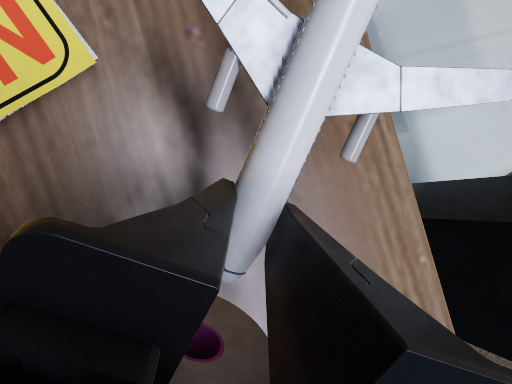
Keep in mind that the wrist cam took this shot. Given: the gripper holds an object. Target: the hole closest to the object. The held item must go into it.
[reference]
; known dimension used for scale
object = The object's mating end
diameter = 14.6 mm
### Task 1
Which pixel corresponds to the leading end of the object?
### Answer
[221, 281]

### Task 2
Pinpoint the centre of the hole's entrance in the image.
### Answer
[195, 339]

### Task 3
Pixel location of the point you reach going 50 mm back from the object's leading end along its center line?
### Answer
[286, 129]

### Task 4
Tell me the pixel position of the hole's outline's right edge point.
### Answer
[220, 349]

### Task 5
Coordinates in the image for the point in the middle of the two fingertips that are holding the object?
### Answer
[256, 202]

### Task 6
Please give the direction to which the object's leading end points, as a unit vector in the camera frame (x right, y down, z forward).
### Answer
[-0.38, 0.89, 0.24]

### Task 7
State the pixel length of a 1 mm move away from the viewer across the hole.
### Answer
2.0

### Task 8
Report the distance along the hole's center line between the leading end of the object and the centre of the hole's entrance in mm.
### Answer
28.4 mm

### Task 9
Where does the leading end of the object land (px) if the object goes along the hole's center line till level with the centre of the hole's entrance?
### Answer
[192, 351]

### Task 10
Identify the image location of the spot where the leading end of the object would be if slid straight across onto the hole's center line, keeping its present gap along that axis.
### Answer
[224, 271]

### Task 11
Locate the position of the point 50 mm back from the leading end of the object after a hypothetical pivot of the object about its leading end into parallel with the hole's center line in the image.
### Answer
[283, 131]

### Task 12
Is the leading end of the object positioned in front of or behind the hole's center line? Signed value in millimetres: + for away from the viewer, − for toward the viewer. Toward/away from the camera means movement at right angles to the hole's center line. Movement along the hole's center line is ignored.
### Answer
-6.1

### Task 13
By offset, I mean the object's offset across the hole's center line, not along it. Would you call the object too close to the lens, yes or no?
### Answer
Yes

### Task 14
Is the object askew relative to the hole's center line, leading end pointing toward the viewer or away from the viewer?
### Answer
Toward

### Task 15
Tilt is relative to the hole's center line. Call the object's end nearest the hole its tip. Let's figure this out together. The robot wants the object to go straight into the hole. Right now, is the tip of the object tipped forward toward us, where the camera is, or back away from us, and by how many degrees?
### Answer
Forward toward us, 6 degrees.

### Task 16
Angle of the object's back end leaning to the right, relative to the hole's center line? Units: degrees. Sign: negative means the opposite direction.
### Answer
1
